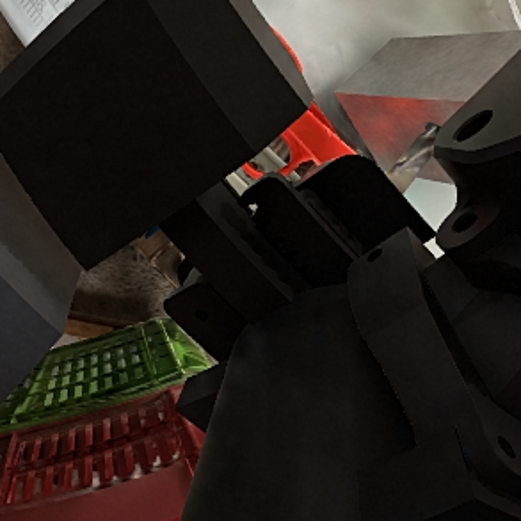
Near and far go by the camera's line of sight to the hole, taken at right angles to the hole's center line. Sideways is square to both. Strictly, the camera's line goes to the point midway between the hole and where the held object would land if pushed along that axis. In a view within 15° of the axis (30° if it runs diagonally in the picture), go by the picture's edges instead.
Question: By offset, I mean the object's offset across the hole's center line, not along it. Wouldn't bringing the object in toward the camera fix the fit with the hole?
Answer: No
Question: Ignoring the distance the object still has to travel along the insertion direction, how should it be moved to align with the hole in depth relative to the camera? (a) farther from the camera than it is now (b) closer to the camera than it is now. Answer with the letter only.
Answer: a
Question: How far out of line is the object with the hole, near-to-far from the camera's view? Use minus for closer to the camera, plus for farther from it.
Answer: -10 mm
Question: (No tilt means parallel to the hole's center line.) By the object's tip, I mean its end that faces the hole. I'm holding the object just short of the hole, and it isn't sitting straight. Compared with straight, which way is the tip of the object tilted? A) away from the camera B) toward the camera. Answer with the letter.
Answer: A
